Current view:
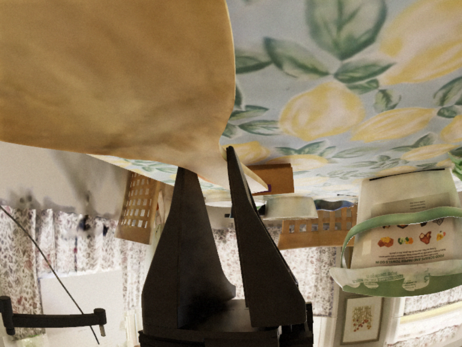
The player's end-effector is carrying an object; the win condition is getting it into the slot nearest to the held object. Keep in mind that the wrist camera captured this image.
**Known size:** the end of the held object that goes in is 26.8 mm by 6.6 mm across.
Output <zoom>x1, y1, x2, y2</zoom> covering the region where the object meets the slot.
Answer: <zoom>220, 150, 320, 250</zoom>
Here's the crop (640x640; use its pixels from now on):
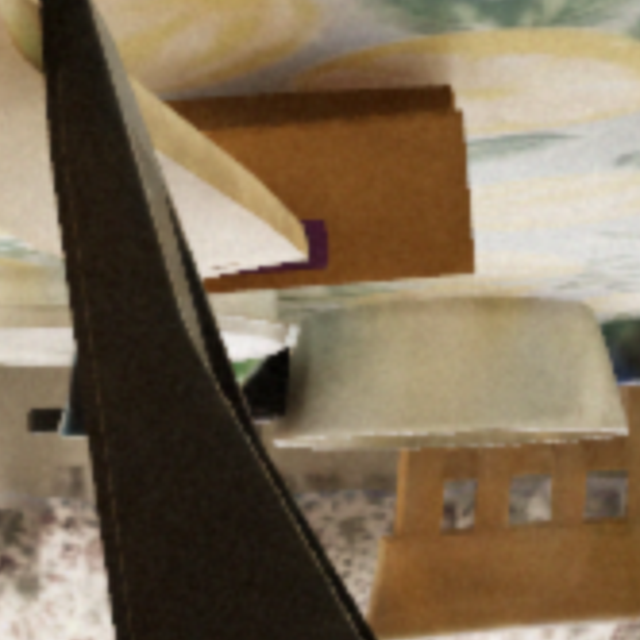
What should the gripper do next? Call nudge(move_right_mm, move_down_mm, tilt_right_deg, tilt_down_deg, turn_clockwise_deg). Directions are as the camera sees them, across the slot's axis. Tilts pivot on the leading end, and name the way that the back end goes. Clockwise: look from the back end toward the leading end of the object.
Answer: nudge(-1.6, -0.8, 4, 6, 7)
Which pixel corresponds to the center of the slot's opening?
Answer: (231, 248)
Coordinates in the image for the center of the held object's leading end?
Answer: (236, 255)
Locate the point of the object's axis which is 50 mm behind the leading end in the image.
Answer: (177, 227)
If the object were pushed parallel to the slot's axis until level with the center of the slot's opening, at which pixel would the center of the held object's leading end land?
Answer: (240, 253)
